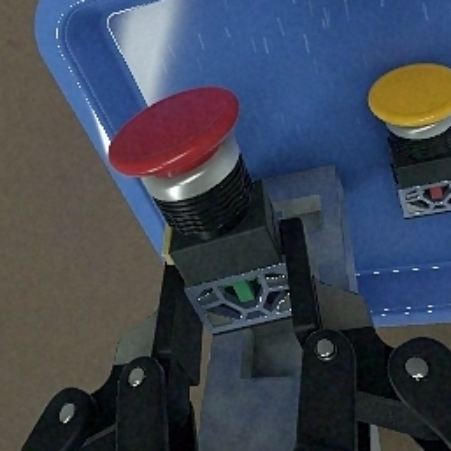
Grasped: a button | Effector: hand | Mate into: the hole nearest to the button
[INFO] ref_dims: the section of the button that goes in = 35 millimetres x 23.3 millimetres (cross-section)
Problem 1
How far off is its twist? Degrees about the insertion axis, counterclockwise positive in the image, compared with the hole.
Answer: +8.2

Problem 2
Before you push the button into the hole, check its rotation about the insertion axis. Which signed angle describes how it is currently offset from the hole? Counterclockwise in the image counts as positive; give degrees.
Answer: +8.2°

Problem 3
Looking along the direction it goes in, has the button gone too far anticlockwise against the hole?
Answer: Yes

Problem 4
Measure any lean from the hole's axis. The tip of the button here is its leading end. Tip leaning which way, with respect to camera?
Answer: Toward the camera.

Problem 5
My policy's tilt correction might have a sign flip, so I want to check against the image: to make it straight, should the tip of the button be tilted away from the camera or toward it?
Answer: The tip should be tilted away from the camera.

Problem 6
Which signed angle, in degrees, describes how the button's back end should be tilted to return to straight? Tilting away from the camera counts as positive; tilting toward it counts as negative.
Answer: -2.8°

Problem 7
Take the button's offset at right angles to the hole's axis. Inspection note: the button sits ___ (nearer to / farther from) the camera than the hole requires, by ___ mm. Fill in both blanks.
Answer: Nearer to, 2.8 mm
